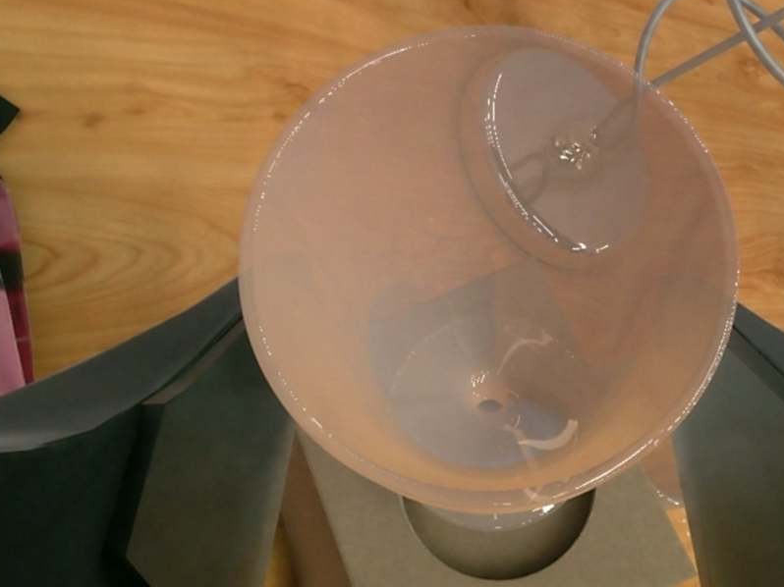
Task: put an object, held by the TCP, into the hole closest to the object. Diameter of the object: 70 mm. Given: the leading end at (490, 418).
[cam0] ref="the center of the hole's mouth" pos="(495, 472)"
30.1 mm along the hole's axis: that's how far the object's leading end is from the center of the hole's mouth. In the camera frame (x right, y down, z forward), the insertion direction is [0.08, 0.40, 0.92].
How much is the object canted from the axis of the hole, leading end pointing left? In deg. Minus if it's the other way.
1

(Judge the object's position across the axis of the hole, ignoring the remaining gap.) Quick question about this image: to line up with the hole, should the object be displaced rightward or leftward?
It should be displaced rightward.

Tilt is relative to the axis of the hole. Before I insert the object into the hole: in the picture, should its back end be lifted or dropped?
Lifted

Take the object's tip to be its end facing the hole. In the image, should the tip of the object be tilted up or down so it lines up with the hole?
down

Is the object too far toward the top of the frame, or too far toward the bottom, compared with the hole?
Too far toward the top
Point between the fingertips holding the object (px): (486, 253)
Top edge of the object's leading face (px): (487, 314)
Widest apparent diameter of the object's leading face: 217 px
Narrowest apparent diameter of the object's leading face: 210 px
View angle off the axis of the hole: 7°
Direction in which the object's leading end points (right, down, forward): [0.07, 0.31, 0.95]
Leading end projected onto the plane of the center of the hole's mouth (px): (491, 433)
